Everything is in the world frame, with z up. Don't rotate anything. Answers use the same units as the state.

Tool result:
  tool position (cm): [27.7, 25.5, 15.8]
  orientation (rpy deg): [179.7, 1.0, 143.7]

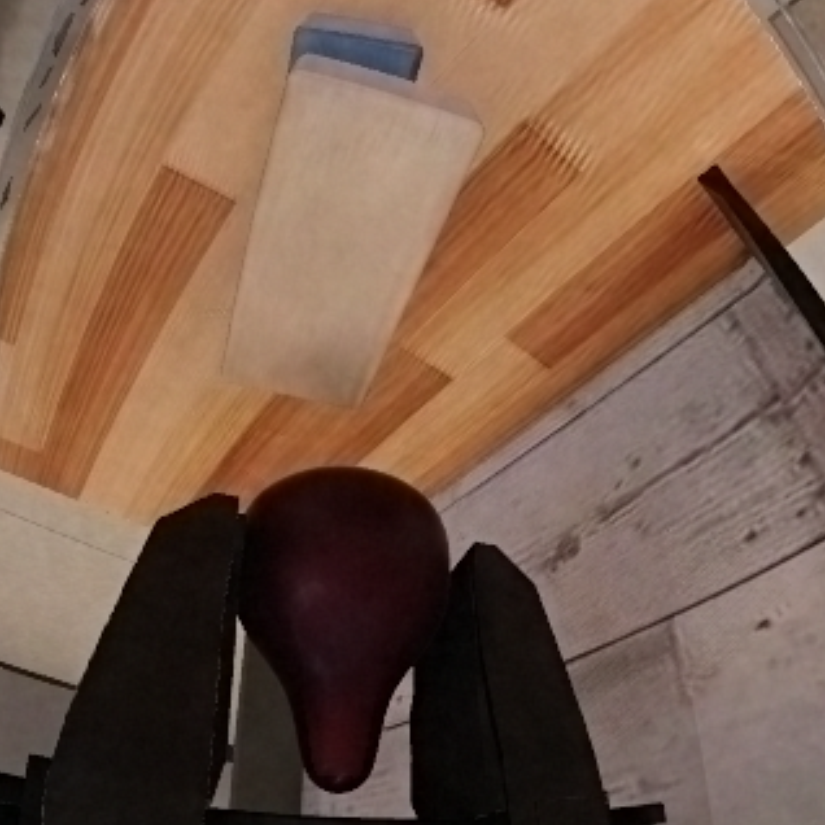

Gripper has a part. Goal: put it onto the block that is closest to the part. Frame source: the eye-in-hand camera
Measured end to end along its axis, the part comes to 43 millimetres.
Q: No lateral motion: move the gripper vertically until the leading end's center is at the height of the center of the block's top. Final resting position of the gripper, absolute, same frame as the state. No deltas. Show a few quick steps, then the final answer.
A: Now at [27.7, 25.5, 15.8]
Move by [0.0, 0.0, -3.0]
x: 27.7 + 0.0 = 27.7
y: 25.5 + 0.0 = 25.5
z: 15.8 - 3.0 = 12.8
Answer: [27.7, 25.5, 12.8]
